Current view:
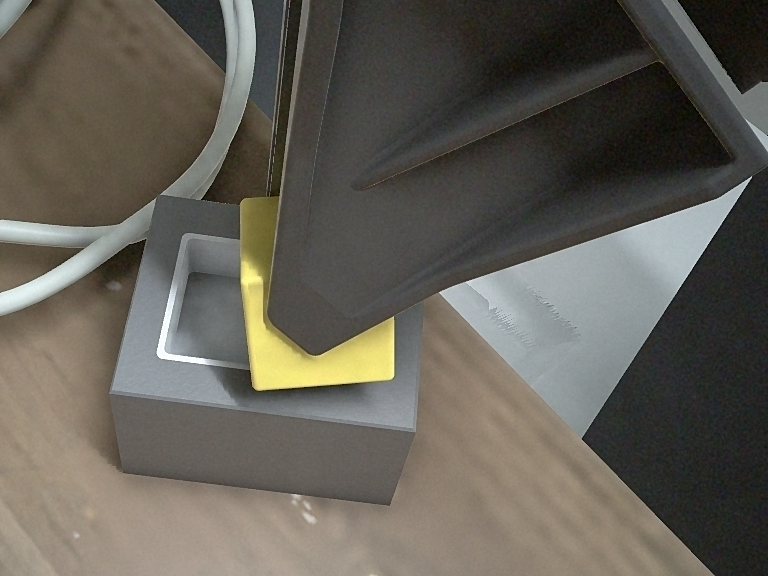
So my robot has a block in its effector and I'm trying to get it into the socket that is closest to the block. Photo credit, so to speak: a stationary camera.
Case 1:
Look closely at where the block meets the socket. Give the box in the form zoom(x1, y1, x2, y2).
zoom(10, 116, 470, 576)
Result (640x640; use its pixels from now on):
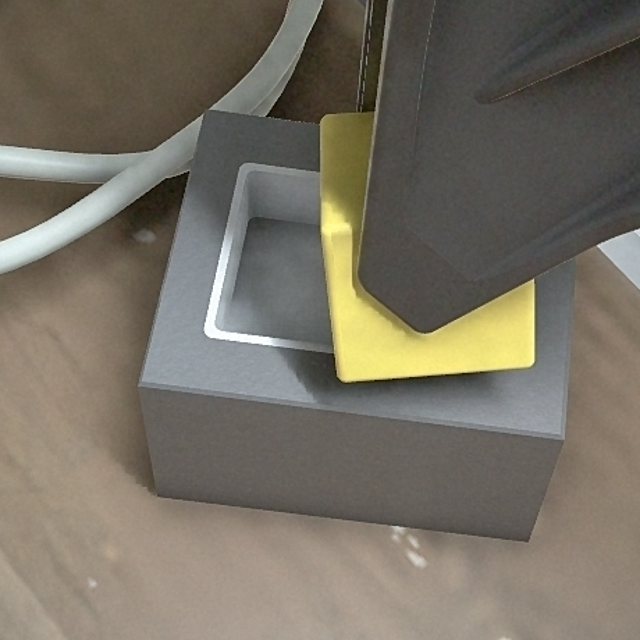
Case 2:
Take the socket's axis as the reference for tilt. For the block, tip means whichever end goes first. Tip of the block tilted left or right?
Right
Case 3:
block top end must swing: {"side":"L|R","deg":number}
{"side":"R","deg":8}
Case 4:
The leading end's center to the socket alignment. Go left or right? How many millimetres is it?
left, 14.8 mm
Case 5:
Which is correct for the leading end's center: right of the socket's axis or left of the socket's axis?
right
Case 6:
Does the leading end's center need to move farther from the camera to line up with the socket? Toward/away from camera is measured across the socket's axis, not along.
yes
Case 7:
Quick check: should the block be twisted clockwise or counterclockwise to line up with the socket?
clockwise
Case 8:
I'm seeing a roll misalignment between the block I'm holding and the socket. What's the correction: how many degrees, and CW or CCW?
9° CW
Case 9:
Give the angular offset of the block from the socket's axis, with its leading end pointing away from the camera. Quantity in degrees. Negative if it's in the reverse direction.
-19
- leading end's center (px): (431, 314)
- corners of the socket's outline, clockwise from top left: (247, 169), (432, 194), (411, 355), (212, 330)
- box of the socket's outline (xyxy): [212, 169, 432, 355]
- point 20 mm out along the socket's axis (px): (330, 177)
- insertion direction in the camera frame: [-0.13, 0.54, 0.83]
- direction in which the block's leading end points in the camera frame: [0.01, 0.79, 0.62]
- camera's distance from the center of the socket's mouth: 21.5 cm
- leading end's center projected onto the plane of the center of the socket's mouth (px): (427, 342)
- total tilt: 21°
